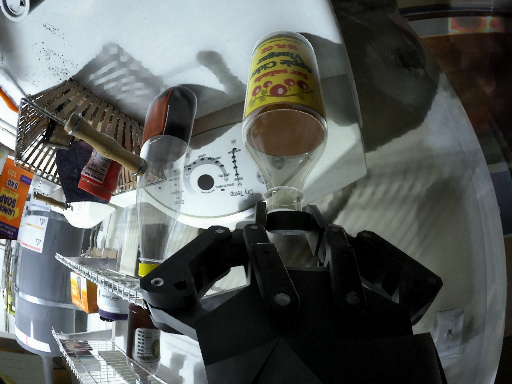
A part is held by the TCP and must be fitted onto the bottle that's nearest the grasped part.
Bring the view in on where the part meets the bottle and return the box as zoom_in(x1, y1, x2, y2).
zoom_in(240, 160, 340, 260)
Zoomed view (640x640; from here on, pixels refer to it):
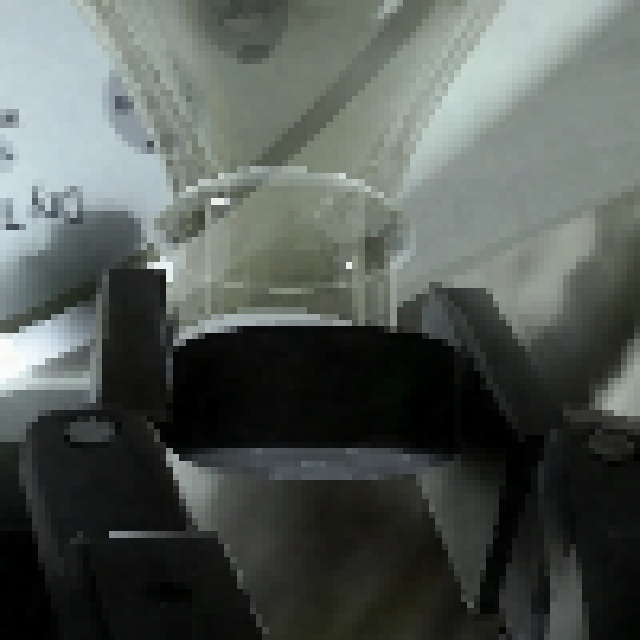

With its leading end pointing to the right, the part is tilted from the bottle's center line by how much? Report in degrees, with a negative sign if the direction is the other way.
-0.2

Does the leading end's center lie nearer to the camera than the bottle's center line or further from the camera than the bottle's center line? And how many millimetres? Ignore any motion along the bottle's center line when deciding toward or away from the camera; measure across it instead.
Hard to tell from this view: somewhere between 10 mm nearer and 1 mm further. A closer look or another angle would help.

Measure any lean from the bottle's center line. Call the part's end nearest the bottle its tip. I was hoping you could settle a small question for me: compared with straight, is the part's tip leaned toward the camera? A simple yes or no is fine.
Yes

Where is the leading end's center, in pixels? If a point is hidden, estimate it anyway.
(316, 353)

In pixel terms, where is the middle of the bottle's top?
(280, 345)

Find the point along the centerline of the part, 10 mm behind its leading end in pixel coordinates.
(315, 447)

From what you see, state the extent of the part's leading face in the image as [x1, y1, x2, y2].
[174, 322, 459, 379]

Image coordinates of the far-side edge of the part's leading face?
(314, 379)

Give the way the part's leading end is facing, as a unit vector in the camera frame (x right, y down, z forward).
[0.05, -0.95, 0.29]

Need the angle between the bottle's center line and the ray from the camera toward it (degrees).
74.1

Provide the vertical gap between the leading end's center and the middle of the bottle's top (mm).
2

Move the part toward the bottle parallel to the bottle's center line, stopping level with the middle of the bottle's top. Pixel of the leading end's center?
(317, 339)

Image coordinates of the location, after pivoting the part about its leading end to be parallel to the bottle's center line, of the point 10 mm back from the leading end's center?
(315, 446)
